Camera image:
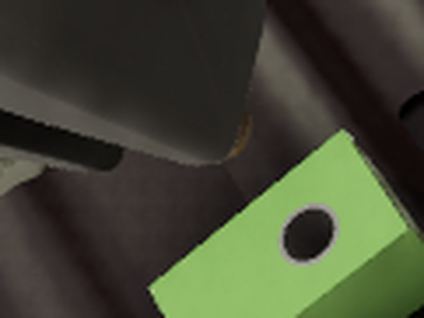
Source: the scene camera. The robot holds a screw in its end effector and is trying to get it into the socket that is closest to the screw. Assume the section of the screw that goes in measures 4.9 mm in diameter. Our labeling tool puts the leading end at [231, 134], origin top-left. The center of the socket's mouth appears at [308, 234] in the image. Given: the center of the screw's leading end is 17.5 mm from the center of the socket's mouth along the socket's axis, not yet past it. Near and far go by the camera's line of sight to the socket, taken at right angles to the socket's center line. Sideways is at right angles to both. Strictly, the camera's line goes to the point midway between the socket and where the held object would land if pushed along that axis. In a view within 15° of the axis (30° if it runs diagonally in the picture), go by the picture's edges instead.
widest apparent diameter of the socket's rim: 59 px
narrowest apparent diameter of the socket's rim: 46 px
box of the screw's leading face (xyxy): [207, 107, 255, 161]
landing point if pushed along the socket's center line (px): [312, 218]

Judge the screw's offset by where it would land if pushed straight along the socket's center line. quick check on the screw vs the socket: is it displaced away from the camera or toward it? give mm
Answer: away from the camera, 1.0 mm

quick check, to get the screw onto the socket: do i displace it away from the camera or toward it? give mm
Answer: toward the camera, 1.0 mm

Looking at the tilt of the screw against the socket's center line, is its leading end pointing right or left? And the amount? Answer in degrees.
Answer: Hard to tell from this view: probably between 5° left and 24° right. I'd look again from closer, or from another side.

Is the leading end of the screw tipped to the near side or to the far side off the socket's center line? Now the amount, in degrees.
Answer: Hard to tell from this view: probably between 7° to the near side and 22° to the far side. I'd look again from closer, or from another side.
